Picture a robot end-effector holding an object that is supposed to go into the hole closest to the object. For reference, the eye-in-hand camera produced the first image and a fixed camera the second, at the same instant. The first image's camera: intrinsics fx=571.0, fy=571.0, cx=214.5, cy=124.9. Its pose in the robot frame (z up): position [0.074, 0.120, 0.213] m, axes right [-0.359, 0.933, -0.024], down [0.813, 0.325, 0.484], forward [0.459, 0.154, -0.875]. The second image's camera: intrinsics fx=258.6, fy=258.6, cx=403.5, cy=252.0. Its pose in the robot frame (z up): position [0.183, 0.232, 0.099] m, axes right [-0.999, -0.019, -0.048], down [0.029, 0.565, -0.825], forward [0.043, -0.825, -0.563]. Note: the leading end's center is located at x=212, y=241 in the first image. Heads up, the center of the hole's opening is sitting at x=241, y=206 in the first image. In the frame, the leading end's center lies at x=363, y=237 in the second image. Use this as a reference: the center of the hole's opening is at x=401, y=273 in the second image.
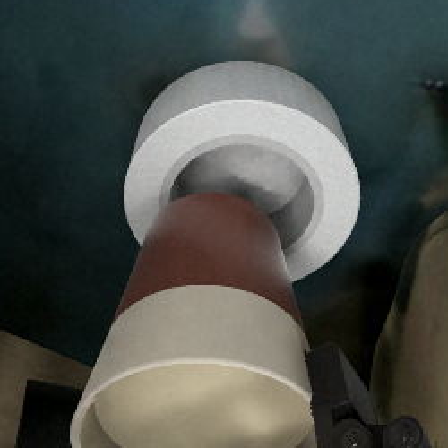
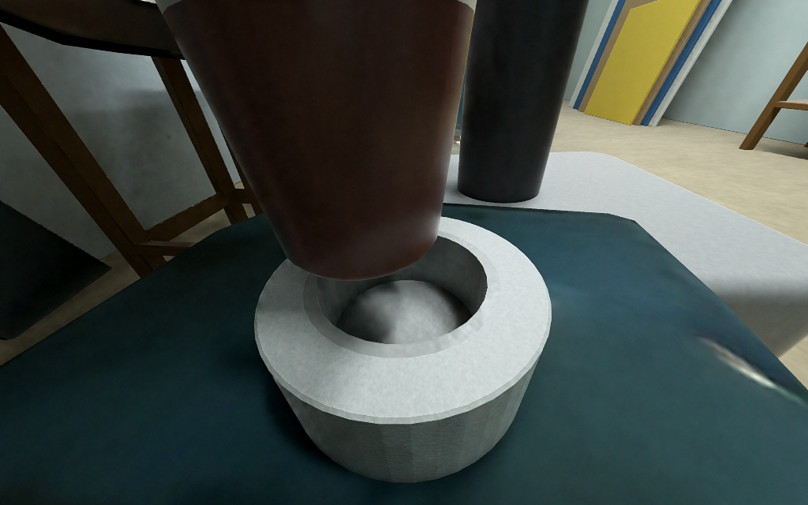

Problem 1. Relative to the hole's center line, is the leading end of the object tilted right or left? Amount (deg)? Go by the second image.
left, 0.6 degrees

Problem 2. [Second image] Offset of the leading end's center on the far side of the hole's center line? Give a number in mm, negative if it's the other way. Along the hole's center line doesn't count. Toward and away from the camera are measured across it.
8.0

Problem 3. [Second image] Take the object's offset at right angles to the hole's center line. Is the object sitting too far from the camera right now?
Yes

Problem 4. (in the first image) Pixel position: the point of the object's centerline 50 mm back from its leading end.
x=206, y=361

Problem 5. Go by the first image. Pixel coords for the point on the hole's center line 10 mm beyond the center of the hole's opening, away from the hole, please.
x=241, y=224

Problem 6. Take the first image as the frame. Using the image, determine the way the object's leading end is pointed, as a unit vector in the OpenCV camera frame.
[0.03, -0.47, 0.88]

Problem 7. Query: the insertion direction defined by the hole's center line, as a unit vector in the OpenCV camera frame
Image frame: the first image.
[0.02, -0.48, 0.87]

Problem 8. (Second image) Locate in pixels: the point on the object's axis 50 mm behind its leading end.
x=333, y=26

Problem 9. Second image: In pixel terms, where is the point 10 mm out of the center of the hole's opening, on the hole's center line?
x=399, y=246

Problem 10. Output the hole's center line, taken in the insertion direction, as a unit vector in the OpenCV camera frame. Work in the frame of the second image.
[0.05, 0.82, 0.56]

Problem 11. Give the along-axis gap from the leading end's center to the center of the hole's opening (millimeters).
9.6 mm

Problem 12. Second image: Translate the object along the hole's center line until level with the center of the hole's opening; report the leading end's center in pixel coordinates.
x=367, y=261

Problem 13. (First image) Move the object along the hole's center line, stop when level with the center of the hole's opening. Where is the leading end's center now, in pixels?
x=213, y=224

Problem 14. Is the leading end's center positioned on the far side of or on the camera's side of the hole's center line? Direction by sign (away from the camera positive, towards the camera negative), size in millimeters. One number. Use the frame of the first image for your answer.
8.2

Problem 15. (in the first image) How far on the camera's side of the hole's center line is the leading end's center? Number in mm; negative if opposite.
-8.2

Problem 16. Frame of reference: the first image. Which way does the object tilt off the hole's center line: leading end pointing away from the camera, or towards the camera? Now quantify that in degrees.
away, 0.7 degrees
